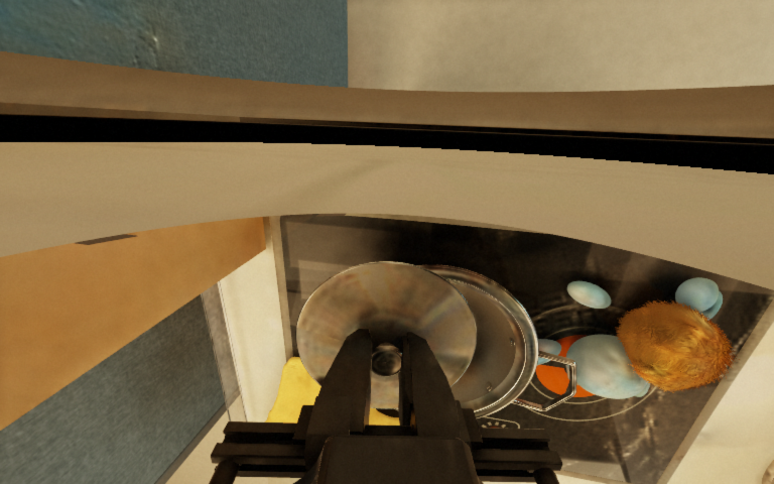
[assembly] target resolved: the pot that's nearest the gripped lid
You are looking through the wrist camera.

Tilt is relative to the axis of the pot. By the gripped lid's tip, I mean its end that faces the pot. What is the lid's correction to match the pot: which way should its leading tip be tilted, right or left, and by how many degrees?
Right, 10 degrees

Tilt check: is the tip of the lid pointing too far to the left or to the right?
left

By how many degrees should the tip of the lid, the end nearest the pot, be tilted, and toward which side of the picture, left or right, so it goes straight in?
10° to the right

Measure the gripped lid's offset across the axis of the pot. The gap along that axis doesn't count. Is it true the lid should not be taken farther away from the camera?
No

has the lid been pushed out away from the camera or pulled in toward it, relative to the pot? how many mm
pulled in toward the camera, 17.6 mm

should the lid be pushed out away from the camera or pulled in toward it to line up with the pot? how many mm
pushed out away from the camera, 17.6 mm

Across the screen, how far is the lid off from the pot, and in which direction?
23.9 mm to the left
